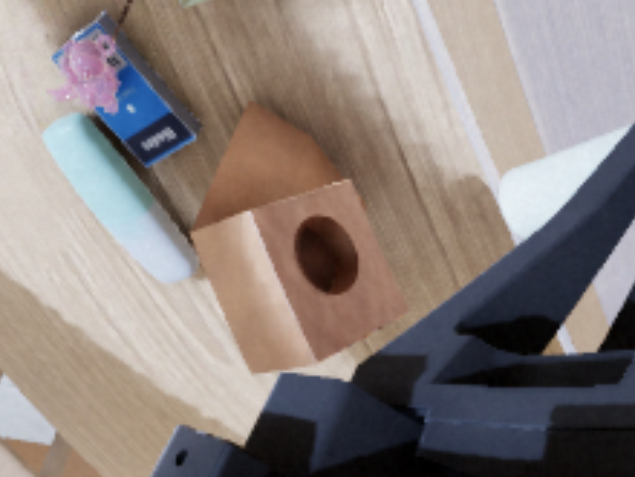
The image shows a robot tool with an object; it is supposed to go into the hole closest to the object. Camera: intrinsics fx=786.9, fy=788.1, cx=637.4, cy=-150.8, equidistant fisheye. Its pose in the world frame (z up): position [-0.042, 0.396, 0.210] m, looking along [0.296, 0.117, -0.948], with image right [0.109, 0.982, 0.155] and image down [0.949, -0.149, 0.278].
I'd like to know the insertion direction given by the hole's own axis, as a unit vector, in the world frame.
[0.44, -0.87, -0.23]
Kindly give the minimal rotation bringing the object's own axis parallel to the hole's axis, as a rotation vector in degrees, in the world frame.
[-3, -1, -1]
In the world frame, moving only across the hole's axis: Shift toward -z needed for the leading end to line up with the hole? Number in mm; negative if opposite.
2.2
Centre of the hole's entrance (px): [327, 254]
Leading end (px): [524, 205]
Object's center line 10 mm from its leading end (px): [561, 192]
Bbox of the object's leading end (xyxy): [497, 169, 548, 241]
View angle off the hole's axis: 42°
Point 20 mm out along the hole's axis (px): [379, 237]
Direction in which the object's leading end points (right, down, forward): [-0.82, 0.48, 0.31]
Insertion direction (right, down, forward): [-0.84, 0.49, 0.25]
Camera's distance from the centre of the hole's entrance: 21.2 cm
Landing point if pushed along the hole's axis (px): [333, 268]
